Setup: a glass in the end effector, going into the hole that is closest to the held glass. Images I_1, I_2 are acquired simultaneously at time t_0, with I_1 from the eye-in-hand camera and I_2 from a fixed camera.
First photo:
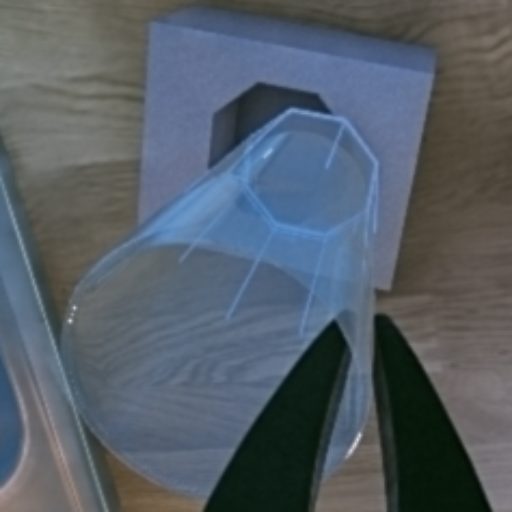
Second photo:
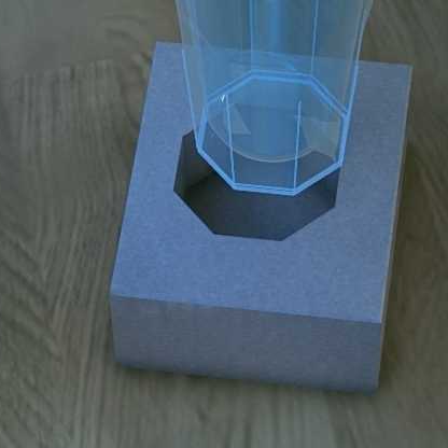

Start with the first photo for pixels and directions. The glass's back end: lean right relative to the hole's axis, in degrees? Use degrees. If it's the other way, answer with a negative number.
1
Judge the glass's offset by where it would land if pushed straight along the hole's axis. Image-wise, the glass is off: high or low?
Low
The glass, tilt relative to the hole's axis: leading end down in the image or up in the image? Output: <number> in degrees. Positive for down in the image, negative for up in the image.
0
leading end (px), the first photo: (310, 173)
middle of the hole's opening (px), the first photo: (278, 155)
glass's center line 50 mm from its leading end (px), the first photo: (283, 226)
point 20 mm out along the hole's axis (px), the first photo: (266, 172)
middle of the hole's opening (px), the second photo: (258, 171)
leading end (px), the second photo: (273, 136)
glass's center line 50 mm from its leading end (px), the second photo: (274, 57)
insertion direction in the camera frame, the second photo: [0.04, 0.54, 0.84]
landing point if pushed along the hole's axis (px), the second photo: (273, 140)
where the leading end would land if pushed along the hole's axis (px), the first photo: (311, 170)
